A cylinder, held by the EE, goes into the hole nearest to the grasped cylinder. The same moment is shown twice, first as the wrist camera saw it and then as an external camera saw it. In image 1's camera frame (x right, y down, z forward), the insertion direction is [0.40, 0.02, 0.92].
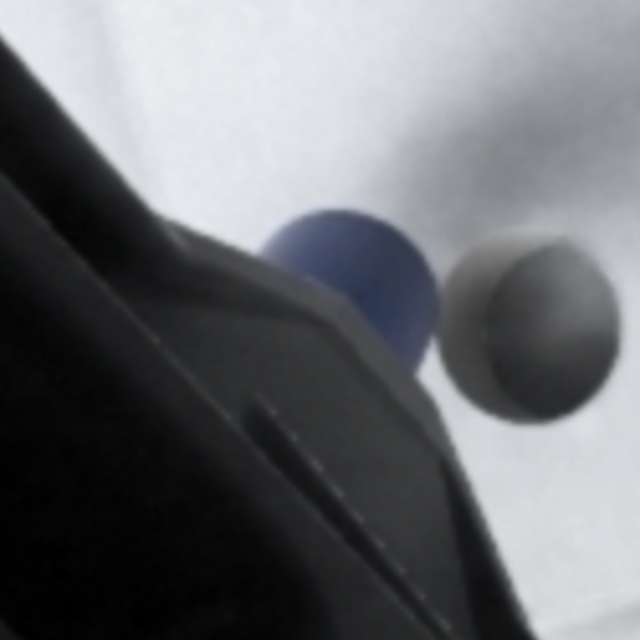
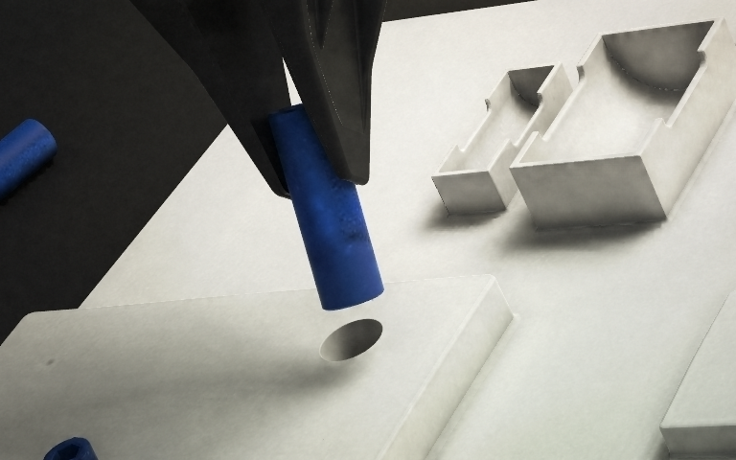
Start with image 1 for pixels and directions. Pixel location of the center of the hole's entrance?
(526, 325)
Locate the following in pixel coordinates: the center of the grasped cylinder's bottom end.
(342, 300)
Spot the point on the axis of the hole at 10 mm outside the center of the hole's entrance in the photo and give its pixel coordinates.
(490, 322)
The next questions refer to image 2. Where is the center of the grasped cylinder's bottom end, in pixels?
(354, 301)
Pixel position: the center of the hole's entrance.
(350, 339)
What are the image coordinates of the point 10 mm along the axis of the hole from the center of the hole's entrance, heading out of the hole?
(335, 307)
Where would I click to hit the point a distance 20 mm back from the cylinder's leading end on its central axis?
(331, 221)
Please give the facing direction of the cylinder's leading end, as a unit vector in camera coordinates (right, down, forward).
[0.27, 0.96, 0.12]
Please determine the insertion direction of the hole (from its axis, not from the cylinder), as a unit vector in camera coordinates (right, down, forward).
[0.38, 0.81, 0.45]
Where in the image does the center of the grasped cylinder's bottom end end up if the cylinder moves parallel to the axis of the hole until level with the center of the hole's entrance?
(377, 349)
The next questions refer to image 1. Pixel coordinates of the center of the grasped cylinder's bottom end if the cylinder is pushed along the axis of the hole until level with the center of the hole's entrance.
(404, 306)
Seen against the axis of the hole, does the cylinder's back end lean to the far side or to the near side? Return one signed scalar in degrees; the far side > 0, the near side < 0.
-13
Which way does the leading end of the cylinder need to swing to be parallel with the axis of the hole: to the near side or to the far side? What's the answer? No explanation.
near side
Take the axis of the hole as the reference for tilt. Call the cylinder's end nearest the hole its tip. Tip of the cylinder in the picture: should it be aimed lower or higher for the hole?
lower
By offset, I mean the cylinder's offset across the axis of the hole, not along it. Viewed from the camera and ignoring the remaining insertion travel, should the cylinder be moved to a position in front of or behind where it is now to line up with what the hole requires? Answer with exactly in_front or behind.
in_front
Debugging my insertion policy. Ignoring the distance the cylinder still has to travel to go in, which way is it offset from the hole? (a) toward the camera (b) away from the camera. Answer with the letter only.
b
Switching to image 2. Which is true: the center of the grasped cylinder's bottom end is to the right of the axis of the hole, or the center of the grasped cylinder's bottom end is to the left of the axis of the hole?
right
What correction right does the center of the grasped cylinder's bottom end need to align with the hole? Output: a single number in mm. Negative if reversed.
-4.7
